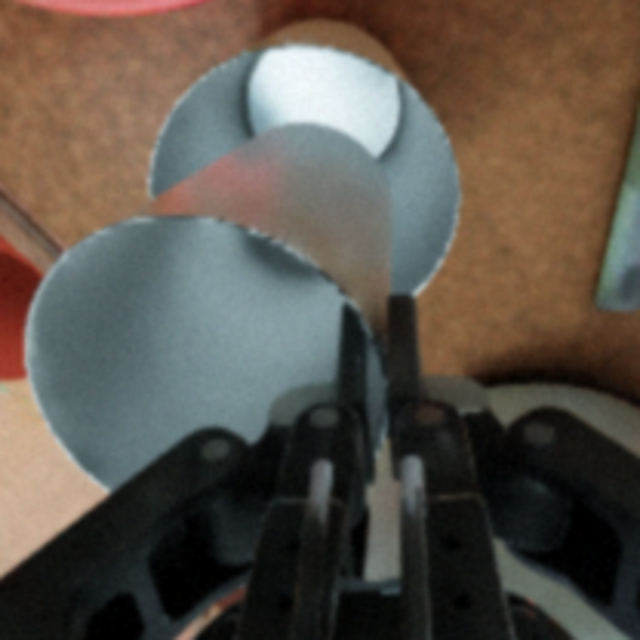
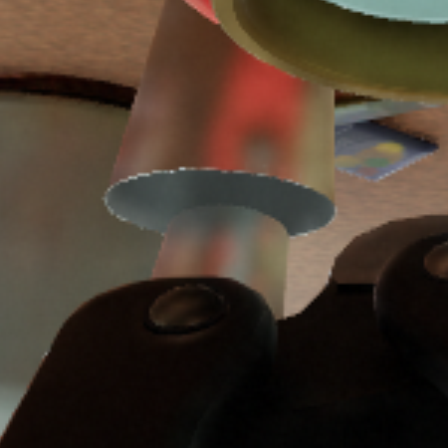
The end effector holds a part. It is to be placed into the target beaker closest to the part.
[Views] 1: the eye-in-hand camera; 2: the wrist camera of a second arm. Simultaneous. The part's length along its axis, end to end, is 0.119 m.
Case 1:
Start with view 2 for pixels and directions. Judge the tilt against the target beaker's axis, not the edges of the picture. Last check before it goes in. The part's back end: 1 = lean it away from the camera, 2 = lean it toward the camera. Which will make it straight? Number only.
1
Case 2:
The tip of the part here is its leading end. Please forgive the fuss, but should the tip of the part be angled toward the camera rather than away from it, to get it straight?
Yes
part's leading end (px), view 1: (309, 203)
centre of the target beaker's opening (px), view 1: (304, 203)
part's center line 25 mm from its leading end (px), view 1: (294, 229)
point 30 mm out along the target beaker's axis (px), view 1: (297, 239)
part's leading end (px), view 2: (230, 227)
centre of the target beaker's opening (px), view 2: (221, 207)
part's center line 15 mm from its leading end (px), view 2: (224, 256)
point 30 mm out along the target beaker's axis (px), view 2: (213, 267)
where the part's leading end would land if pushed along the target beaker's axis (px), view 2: (232, 207)
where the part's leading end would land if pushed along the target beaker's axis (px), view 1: (311, 192)
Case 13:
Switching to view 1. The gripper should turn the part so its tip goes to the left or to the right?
So the tip goes to the left.
